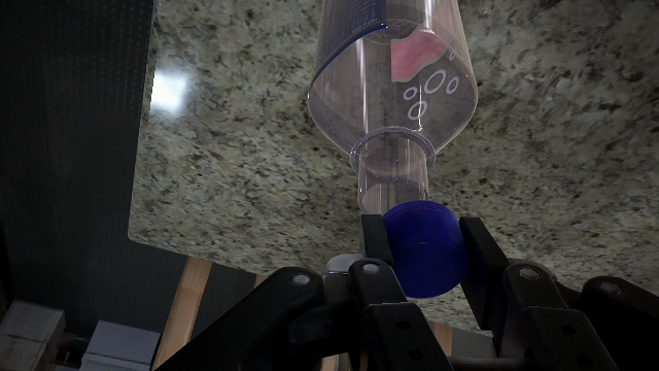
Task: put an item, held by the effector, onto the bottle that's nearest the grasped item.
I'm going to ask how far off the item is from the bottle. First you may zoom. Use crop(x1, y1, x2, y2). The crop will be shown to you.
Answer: crop(320, 130, 540, 350)
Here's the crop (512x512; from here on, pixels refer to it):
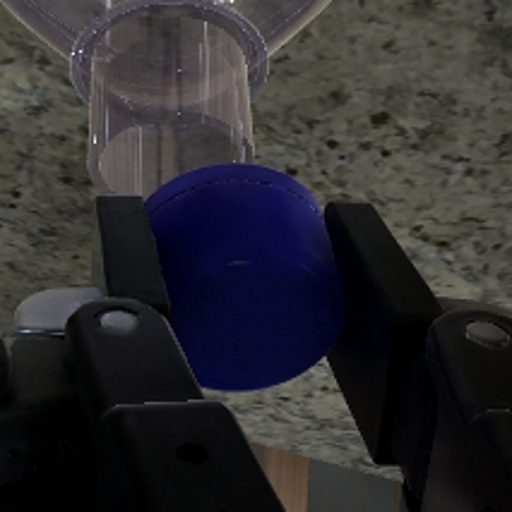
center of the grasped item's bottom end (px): [225, 238]
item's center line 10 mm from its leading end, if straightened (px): [229, 293]
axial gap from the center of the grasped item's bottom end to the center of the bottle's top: 0.0064 m
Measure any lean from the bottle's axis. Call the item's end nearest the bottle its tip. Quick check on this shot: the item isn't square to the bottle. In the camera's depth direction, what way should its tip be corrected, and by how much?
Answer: Toward the camera, 12°
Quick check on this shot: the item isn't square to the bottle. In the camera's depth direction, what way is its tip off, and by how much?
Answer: Away from the camera, 12°
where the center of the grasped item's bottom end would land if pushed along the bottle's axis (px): [223, 205]
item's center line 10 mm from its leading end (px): [234, 284]
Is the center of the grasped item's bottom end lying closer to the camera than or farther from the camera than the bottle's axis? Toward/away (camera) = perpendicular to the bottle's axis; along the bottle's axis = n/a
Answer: farther
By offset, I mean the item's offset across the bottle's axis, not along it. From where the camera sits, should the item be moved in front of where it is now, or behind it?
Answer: in front
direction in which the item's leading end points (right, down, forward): [0.02, -0.59, 0.81]
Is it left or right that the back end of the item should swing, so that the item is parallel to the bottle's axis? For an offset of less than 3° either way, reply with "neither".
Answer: left
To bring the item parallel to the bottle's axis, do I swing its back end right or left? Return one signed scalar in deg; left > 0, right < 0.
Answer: 5
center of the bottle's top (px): [170, 166]
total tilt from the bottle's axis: 13°
